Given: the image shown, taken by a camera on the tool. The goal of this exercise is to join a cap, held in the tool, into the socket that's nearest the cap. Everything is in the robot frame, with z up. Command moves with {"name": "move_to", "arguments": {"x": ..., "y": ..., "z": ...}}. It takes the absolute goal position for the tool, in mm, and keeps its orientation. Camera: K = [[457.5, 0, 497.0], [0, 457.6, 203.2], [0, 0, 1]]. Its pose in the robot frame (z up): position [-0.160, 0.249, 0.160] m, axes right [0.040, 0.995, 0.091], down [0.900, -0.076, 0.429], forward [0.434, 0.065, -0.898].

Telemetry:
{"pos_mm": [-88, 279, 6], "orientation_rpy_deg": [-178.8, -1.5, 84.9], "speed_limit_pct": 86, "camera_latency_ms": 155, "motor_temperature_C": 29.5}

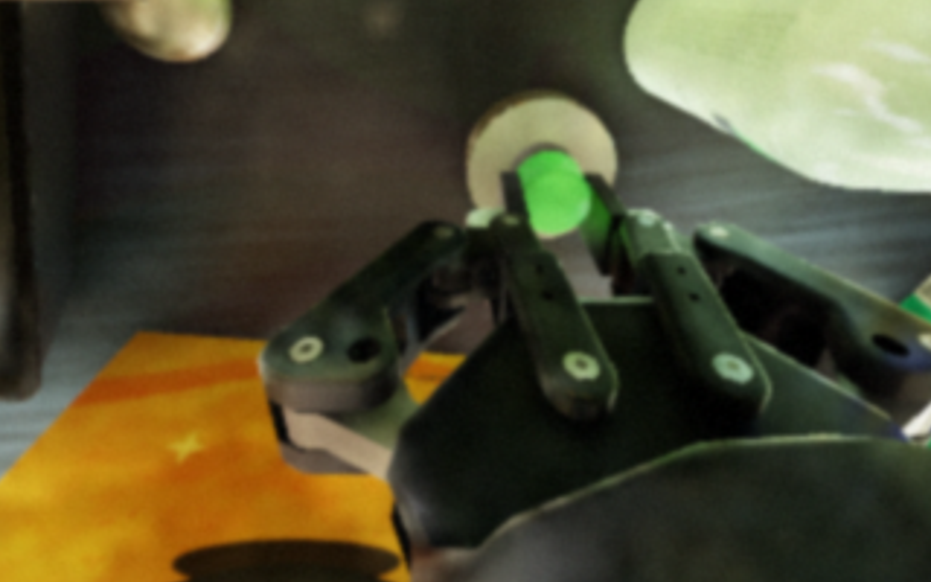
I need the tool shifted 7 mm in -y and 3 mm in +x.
{"name": "move_to", "arguments": {"x": -85, "y": 272, "z": 6}}
